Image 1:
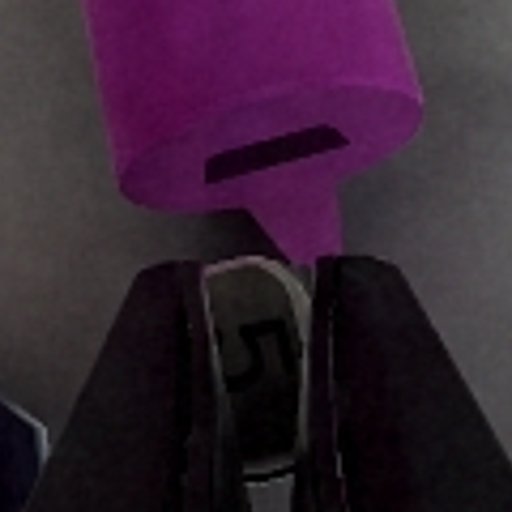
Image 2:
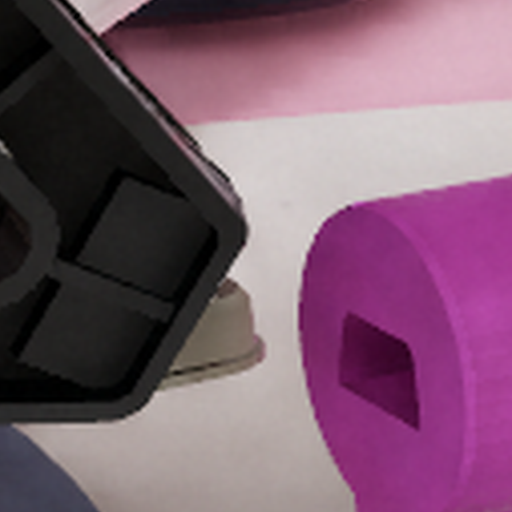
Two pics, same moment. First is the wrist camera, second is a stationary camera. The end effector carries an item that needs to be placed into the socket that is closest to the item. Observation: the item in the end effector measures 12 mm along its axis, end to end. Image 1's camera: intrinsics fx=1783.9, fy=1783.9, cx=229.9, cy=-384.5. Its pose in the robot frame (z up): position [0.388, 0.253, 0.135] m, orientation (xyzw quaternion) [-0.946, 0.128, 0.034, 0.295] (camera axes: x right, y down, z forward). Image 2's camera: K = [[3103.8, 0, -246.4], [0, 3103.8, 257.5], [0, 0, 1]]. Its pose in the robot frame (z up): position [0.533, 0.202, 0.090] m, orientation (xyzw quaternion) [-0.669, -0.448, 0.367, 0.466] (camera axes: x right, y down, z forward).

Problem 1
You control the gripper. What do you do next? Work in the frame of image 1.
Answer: Shift the item 3.9 mm to the right and 3.5 mm further from the camera. Then guide it straight in.
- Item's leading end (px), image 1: x=227, y=255
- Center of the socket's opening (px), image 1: x=273, y=152
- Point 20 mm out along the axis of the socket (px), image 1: x=360, y=509
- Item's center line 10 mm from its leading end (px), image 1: x=269, y=443
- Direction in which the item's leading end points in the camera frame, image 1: [-0.22, -0.81, 0.54]
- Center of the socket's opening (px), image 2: x=378, y=367
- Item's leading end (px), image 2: x=249, y=307
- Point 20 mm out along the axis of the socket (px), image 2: x=61, y=430
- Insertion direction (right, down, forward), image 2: [0.94, -0.16, 0.29]
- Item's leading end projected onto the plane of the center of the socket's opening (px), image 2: x=344, y=289
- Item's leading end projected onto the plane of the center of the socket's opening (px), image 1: x=204, y=150
